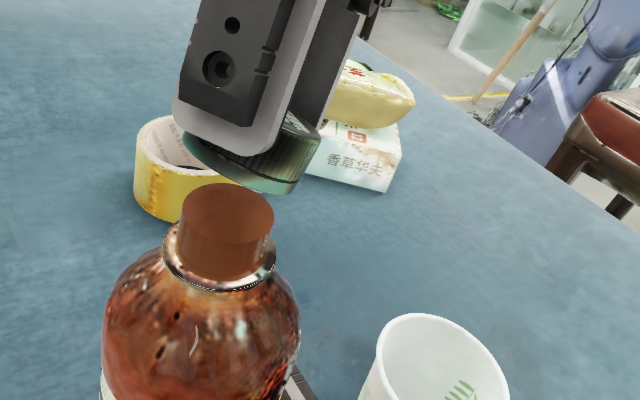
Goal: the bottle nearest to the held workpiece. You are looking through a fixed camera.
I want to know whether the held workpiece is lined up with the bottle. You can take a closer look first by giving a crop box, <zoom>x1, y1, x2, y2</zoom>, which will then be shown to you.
<zoom>90, 90, 310, 310</zoom>
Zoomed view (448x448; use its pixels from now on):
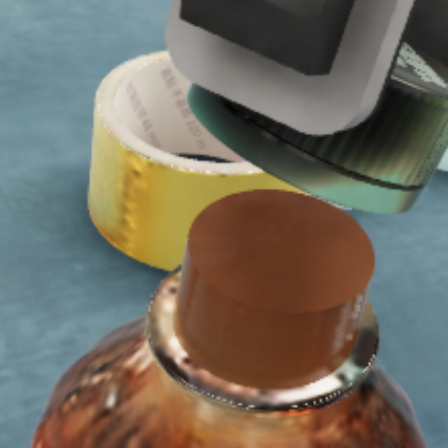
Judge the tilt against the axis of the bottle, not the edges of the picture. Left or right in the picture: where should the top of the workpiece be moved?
Left
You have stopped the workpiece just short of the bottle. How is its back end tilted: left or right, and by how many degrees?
Right, 15°
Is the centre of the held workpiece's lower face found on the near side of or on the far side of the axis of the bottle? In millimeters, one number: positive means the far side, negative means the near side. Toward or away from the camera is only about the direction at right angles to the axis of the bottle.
0.0
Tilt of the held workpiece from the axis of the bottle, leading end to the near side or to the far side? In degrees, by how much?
17 degrees to the near side
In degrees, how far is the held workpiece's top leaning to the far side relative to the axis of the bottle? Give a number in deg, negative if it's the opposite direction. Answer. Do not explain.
+17
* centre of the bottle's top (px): (283, 246)
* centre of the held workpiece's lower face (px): (304, 148)
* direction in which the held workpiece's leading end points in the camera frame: [-0.48, 0.83, 0.28]
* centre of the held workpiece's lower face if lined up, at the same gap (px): (302, 147)
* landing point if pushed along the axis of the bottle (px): (286, 246)
